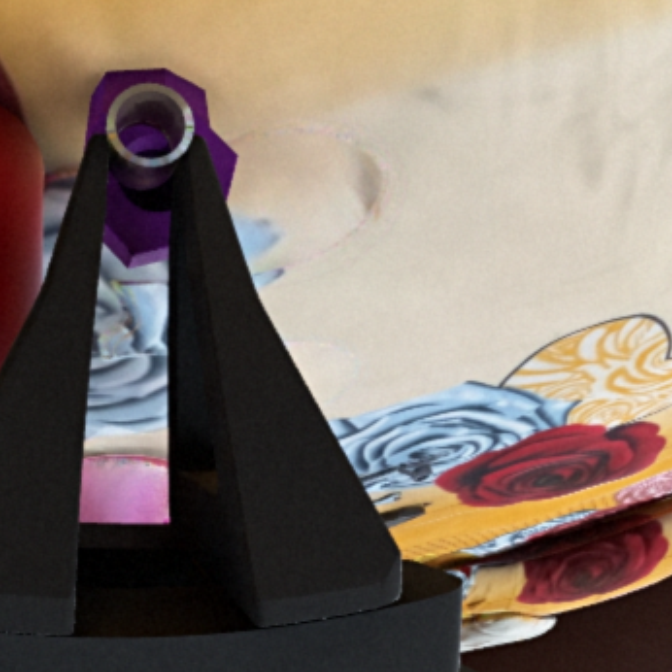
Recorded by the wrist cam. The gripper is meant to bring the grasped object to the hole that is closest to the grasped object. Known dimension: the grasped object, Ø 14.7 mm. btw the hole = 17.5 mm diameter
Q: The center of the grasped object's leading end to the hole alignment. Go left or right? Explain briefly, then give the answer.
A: Leading end at (141, 153), hole at (157, 172)
Gap along the axis ≈ 10.5 mm
Pushed straight in, it lands at (138, 168)
Its miss has a component of 19.8 px left
Scale that way ≈ 4.61 px/mm
Offset = 19.8 / 4.61 = 4.3 mm
=> right
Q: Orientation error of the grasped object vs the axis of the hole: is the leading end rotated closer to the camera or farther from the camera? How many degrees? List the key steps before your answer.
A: If it were straight, the grasped object would be seen about 18° from end-on
It's seen about 15° from end-on
Its back end leans 18 - 15 = 3° closer to the camera, so its leading end points farther from the camera
=> 3 degrees farther
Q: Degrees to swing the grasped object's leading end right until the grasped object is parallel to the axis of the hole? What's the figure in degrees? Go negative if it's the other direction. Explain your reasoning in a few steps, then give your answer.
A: Leading end at (141, 153)
10 mm back along its center line: (145, 140)
If it were straight, that would be at (145, 137)
The difference has a component of 1.1 px right
At about 5.42 px/mm, that's 1.1 / 5.42 = 0.2 mm
Its back end leans asin(0.2 / 10) = 1° that way, so its leading end points left
=> 1
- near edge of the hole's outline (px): (146, 210)
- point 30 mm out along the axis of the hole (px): (174, 124)
